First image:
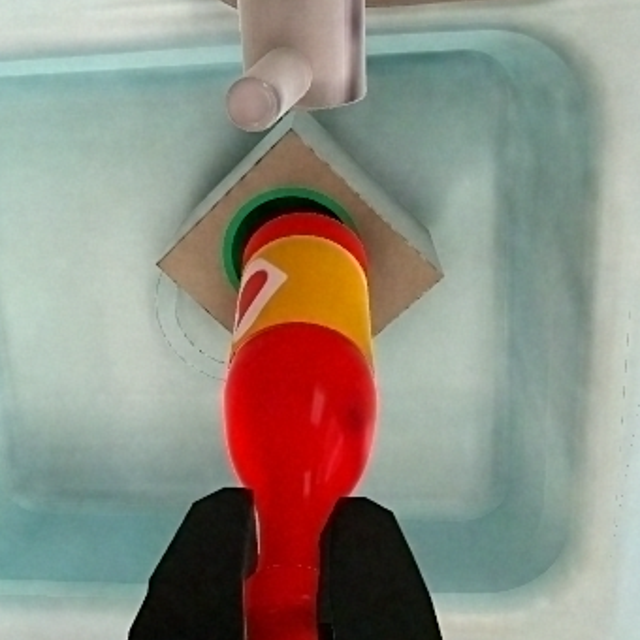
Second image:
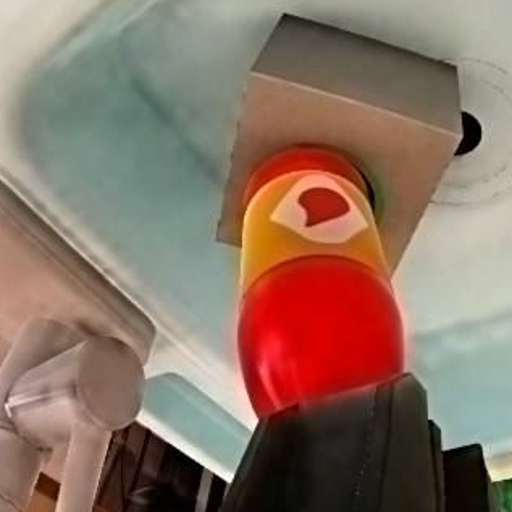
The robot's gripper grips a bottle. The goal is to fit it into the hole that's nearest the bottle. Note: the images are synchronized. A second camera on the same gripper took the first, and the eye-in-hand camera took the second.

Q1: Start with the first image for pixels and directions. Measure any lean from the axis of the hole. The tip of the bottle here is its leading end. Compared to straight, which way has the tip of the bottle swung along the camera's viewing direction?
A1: Toward the camera

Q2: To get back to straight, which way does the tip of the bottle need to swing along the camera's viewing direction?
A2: Away from the camera

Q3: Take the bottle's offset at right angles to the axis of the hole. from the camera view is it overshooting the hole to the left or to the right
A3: to the right

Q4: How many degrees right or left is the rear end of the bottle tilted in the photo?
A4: 3° right.
